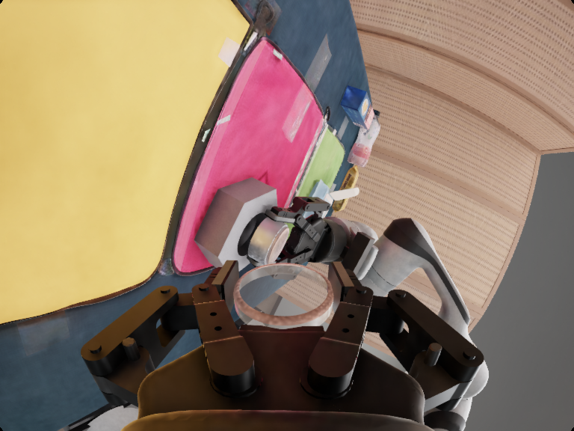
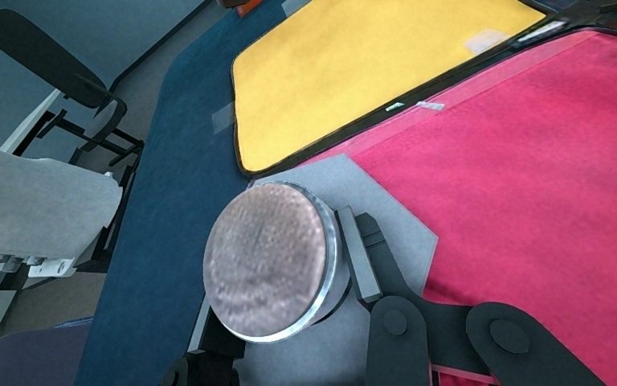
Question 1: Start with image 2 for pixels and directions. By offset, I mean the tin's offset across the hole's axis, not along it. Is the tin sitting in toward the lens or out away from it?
in
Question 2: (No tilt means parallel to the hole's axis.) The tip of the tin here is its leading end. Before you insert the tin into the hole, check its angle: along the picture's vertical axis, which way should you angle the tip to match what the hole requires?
Down
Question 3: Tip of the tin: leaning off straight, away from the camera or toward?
Away
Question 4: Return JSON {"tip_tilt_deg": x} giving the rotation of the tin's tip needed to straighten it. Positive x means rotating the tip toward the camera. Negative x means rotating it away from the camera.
{"tip_tilt_deg": 3}
